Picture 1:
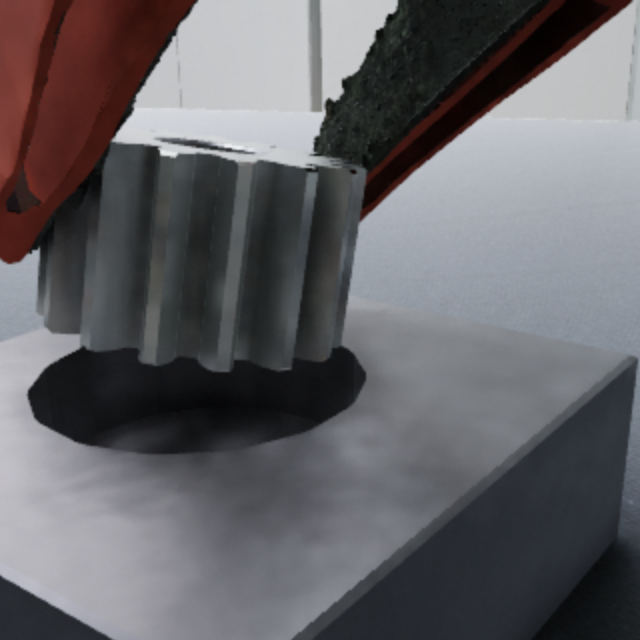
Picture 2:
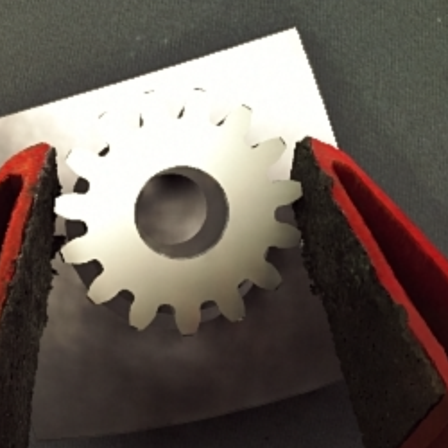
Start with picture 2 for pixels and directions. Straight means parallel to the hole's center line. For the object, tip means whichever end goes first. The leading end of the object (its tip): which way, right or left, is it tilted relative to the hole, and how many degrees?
Left, 11°

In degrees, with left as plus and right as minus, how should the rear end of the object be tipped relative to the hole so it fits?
+11°

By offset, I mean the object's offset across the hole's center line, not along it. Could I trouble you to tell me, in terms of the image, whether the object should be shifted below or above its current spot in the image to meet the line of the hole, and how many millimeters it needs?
Below, 4.5 mm

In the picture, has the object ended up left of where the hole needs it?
No

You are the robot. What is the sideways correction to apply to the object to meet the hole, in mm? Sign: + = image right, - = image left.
-2.0 mm

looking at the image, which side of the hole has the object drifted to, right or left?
right
